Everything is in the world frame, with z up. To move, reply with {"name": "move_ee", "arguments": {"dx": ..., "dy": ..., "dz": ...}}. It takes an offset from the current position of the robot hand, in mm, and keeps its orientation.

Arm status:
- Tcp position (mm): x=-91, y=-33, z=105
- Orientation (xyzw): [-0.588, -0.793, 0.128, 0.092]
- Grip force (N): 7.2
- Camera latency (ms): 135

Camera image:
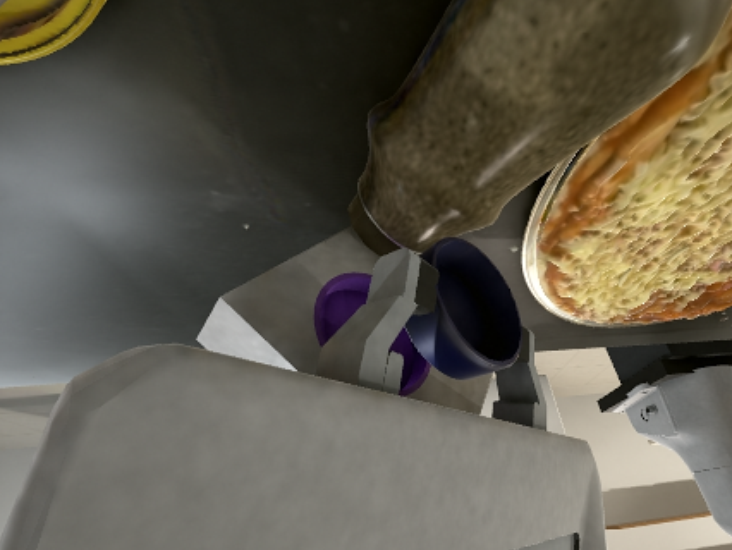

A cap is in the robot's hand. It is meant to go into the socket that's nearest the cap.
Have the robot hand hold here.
{"name": "move_ee", "arguments": {"dx": 0, "dy": 0, "dz": 0}}
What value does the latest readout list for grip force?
7.2 N
